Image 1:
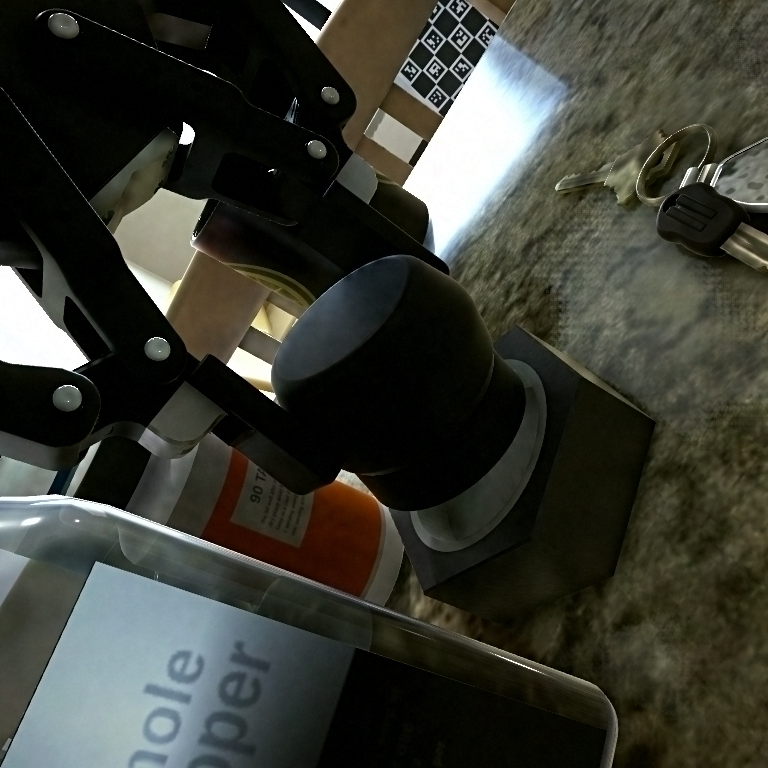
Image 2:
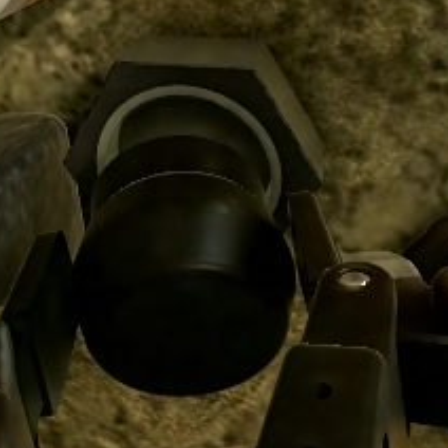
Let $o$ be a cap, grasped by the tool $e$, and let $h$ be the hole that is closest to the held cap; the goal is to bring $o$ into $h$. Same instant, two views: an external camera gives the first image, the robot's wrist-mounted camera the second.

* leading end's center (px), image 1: [443, 433]
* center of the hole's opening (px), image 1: [471, 451]
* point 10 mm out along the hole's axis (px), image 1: [442, 436]
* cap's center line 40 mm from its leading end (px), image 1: [346, 325]
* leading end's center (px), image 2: [178, 205]
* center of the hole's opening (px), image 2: [185, 173]
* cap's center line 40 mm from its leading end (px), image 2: [187, 330]
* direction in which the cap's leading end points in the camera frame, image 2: [-0.04, -0.50, 0.86]
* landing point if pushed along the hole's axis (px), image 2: [186, 183]
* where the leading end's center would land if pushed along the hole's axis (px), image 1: [478, 451]
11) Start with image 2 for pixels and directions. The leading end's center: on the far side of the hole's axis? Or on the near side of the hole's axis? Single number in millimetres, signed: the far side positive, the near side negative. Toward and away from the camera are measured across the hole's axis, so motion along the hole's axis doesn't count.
3.0
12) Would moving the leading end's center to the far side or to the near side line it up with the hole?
near side
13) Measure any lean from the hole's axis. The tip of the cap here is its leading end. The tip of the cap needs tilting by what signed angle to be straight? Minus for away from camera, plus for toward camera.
-4°
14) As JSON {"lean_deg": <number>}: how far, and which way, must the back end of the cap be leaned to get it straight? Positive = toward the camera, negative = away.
{"lean_deg": 4}
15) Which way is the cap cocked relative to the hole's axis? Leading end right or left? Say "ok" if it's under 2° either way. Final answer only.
left
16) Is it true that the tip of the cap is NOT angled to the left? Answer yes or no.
no
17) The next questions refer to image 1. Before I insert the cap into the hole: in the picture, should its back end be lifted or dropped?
Dropped
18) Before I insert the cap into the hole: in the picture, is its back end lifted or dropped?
Lifted
